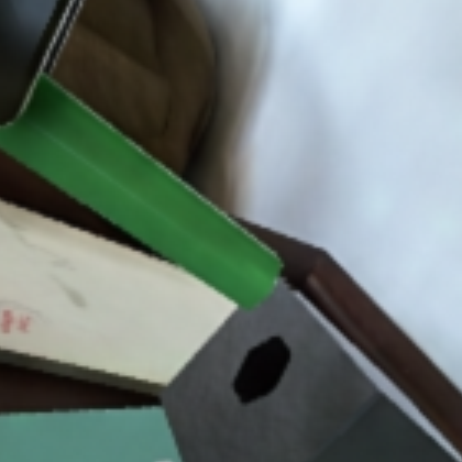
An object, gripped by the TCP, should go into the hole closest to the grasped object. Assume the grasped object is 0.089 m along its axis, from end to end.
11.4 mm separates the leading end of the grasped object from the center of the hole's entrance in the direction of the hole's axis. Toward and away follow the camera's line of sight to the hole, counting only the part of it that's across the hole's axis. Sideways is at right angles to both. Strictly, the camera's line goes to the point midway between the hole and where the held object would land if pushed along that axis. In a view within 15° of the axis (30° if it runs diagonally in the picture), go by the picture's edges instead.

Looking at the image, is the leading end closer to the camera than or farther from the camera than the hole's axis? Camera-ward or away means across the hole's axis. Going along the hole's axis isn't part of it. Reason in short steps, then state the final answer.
Leading end at (262, 283), hole at (260, 369)
Gap along the axis ≈ 11.4 mm
Pushed straight in, it lands at (313, 329)
Its miss has a component of 17.4 px closer to the camera
Scale that way ≈ 3.77 px/mm
Offset = 17.4 / 3.77 = 4.6 mm
So: closer
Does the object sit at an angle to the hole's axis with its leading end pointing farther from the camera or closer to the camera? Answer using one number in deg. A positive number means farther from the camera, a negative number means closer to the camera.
-7
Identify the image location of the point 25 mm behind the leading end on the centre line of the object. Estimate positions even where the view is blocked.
(71, 145)
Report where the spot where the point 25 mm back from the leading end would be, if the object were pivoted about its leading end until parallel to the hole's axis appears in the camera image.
(88, 124)
